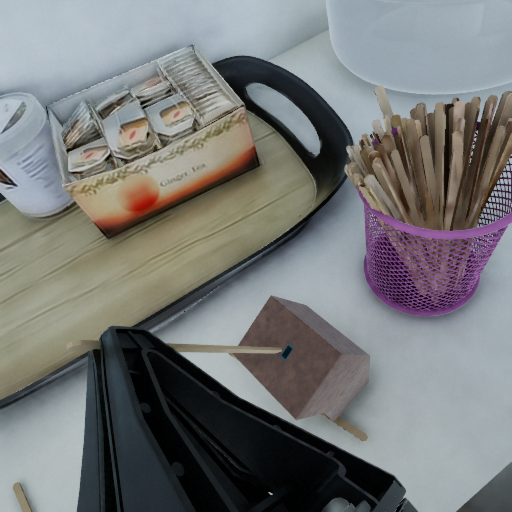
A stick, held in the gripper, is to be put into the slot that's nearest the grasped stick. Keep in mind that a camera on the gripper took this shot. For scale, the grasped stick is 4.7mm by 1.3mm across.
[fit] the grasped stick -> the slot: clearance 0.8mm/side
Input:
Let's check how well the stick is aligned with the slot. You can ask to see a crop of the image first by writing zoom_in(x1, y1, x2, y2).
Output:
zoom_in(220, 300, 320, 400)
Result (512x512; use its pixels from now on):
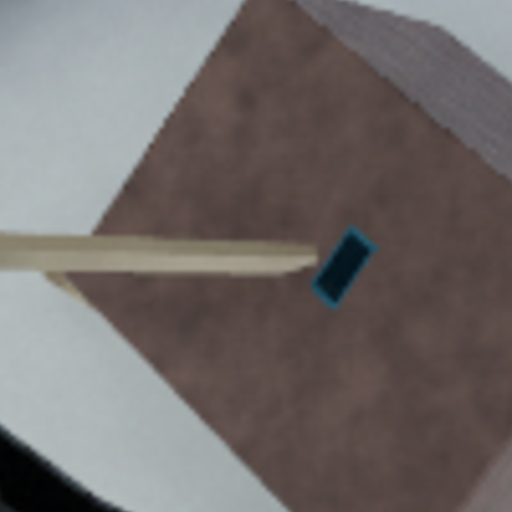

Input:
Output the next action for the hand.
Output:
Roll the stick 34° counterclockwise, as seen from its back end. Then slide it straight in.

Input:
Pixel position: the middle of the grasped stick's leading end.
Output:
(303, 259)

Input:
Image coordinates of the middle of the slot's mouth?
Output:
(342, 267)

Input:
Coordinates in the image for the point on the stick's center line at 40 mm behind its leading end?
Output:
(53, 252)

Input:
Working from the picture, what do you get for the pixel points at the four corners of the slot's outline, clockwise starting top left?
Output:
(349, 231), (371, 250), (335, 303), (314, 283)

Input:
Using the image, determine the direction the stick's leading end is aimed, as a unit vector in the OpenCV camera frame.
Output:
[0.53, 0.21, 0.82]

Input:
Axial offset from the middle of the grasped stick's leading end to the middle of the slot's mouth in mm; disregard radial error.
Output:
8.7 mm

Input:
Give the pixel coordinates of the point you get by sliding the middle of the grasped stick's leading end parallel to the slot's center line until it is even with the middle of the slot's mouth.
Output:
(346, 261)
